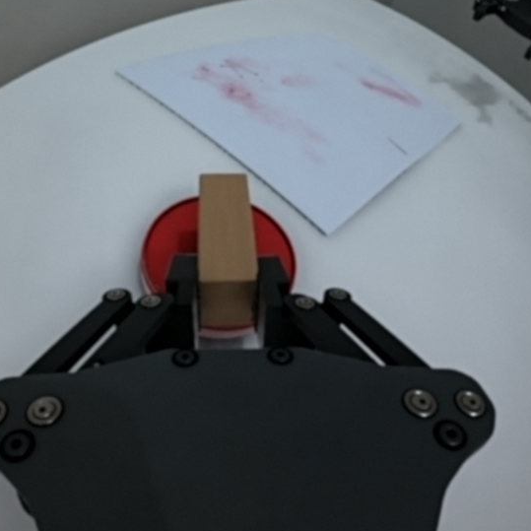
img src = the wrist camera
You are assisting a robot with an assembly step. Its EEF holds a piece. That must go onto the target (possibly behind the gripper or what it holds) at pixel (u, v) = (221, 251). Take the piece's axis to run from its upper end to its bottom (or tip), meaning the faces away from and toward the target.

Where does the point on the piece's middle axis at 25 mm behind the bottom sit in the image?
(225, 228)
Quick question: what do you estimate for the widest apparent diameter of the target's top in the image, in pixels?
156 px
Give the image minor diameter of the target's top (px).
127 px
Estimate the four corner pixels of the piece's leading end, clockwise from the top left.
(201, 227), (241, 226), (249, 325), (201, 326)
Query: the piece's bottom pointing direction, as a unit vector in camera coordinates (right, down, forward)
[-0.03, 0.50, 0.87]
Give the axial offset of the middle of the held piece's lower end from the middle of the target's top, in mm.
3 mm
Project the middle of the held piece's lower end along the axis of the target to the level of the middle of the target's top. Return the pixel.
(221, 276)
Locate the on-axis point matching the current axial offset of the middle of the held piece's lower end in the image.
(223, 247)
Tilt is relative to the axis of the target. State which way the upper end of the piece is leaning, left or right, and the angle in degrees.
Left, 8 degrees
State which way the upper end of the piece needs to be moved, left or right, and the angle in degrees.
Right, 8 degrees
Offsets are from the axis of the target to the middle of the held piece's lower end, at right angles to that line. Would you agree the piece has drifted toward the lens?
Yes
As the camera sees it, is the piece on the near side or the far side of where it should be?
the near side
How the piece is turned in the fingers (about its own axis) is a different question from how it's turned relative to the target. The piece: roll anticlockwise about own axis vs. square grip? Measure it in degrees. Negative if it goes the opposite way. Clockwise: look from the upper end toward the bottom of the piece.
1
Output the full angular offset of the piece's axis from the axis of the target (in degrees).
8°
